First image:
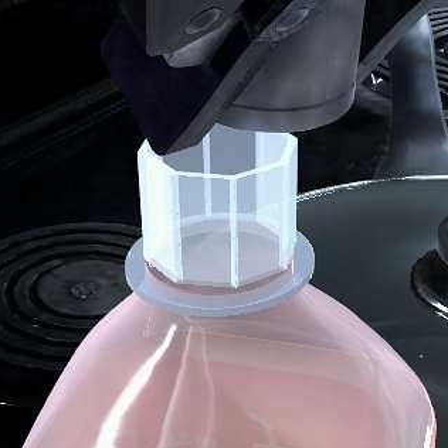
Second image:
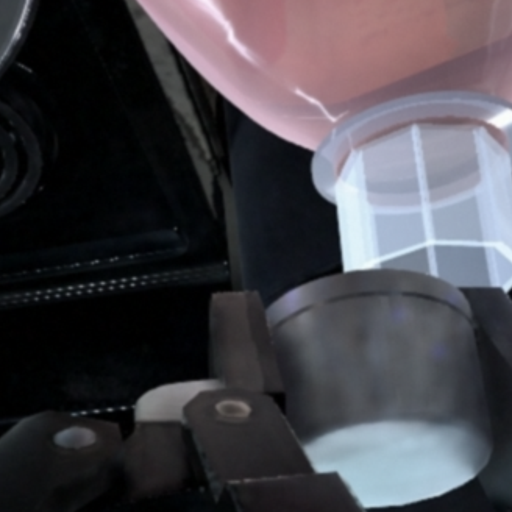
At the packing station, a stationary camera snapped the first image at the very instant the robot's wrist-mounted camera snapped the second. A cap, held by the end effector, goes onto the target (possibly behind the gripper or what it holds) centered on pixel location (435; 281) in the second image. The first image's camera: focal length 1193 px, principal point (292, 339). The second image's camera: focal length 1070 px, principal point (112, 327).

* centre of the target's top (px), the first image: (218, 143)
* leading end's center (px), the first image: (261, 87)
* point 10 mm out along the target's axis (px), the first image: (217, 86)
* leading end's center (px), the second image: (359, 326)
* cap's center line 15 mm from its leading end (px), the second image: (373, 414)
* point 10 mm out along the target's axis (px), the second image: (444, 342)
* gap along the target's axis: 0.6 cm
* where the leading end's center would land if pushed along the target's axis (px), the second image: (355, 291)
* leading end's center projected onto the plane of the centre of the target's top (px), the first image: (261, 121)
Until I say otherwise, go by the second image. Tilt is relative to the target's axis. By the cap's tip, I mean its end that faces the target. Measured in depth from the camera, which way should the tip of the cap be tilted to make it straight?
Toward the camera
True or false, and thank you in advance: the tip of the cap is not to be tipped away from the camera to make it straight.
True
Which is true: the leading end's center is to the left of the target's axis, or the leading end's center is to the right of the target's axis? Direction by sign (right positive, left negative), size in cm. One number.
-1.2
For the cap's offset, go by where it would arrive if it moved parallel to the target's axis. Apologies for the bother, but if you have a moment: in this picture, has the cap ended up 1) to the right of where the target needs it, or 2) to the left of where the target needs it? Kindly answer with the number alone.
2
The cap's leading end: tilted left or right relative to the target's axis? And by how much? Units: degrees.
2 degrees left
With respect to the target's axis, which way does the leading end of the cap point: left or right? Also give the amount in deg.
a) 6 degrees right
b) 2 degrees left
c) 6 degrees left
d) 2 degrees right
b
